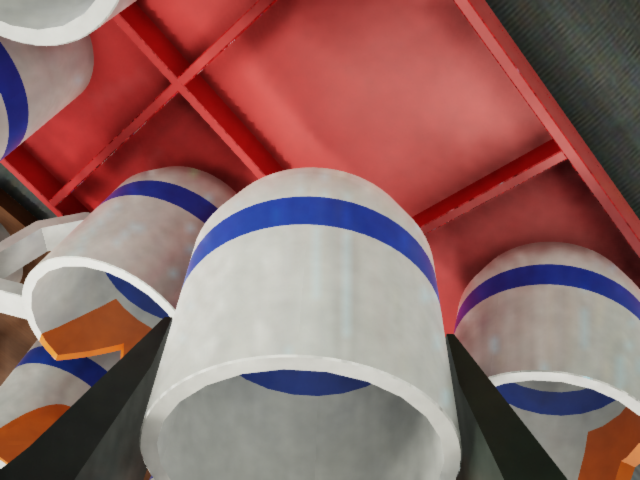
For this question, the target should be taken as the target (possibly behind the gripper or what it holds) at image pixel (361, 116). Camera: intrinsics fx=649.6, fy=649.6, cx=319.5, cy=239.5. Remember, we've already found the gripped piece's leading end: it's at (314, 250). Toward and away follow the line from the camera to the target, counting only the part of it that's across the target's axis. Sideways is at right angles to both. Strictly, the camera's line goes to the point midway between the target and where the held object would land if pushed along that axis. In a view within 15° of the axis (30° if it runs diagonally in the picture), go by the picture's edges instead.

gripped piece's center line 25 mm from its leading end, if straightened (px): (280, 317)
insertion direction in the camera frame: [0.28, -0.56, 0.78]
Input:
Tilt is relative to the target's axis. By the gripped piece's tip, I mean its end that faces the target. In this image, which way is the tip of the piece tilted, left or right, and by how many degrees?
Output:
Left, 14 degrees
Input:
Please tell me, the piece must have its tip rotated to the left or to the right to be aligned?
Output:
To the right.
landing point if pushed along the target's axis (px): (353, 172)
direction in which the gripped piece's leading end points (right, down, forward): [0.04, -0.63, 0.78]
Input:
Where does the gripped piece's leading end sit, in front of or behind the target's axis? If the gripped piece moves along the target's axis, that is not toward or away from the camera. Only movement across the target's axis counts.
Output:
behind
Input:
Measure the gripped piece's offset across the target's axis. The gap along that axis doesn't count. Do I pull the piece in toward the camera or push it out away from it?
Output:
Pull it in toward the camera, 17.4 mm.
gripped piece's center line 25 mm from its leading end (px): (309, 325)
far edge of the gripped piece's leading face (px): (280, 315)
